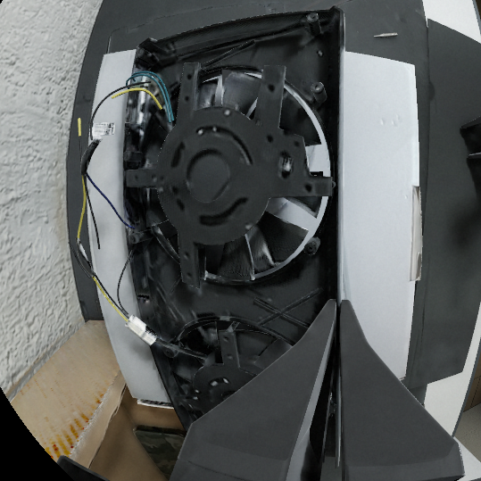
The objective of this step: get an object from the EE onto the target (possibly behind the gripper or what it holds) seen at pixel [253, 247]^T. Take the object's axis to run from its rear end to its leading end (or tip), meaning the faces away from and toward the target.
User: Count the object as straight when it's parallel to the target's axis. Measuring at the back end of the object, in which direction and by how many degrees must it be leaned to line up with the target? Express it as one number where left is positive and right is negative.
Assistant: -19°
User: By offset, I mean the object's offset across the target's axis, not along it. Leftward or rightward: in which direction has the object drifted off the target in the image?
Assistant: Leftward
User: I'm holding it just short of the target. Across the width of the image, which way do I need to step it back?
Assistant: To the right.
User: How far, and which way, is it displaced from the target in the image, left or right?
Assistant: 8.0 mm left
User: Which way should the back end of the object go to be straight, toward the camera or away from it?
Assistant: Toward the camera, by 7°.
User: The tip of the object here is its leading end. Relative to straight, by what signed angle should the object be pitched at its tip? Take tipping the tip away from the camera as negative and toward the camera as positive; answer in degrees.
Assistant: -7°
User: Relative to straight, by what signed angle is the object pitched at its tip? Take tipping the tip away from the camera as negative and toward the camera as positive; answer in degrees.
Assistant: +7°
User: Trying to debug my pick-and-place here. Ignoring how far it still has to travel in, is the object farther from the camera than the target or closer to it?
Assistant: Farther
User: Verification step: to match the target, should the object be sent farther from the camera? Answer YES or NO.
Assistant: NO
